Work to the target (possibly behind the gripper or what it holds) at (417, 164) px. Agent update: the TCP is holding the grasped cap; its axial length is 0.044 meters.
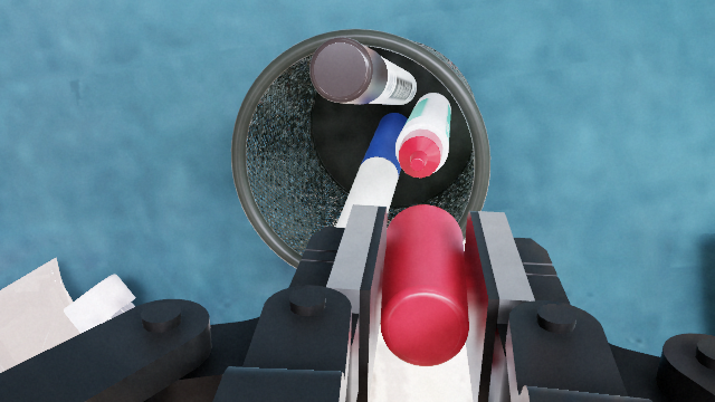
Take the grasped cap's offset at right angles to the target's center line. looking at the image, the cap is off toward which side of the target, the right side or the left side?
the right side

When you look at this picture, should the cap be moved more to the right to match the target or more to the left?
left

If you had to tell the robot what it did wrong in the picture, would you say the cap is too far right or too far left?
I'd say it's too far right.

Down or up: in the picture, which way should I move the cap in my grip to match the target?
up

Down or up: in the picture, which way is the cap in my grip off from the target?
down

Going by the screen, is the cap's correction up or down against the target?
The correction is up on the screen.

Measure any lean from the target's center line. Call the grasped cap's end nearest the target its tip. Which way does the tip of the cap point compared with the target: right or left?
Left
